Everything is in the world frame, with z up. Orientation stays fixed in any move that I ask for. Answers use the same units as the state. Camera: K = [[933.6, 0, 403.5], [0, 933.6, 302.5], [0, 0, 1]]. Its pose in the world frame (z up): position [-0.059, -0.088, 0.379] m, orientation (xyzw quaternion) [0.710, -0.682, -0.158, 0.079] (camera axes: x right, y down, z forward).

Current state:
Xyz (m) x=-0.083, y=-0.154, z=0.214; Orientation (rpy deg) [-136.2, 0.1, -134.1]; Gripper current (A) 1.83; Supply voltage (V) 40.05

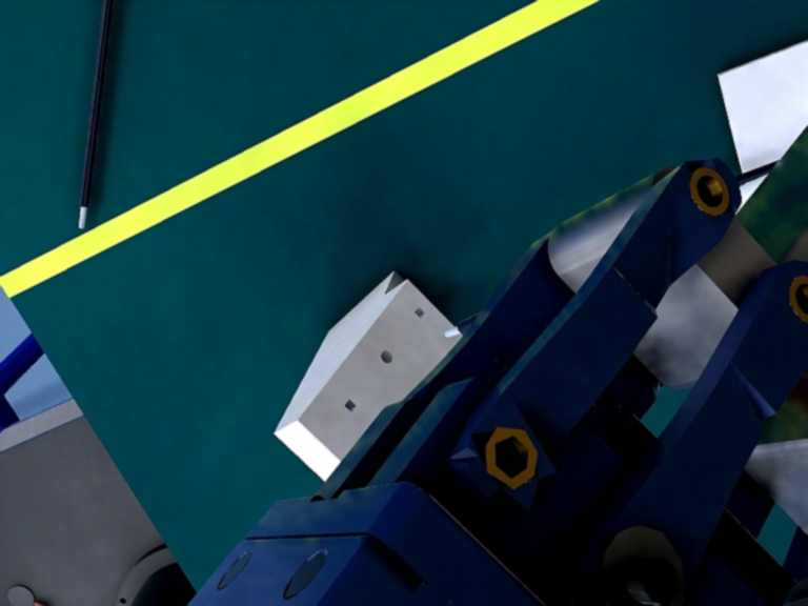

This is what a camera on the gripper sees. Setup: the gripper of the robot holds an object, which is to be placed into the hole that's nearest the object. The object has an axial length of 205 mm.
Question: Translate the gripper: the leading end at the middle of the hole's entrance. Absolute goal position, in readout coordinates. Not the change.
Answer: x=-0.104, y=-0.131, z=0.186
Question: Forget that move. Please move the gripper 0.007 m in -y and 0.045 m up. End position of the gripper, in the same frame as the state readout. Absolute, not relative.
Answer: x=-0.083, y=-0.161, z=0.259
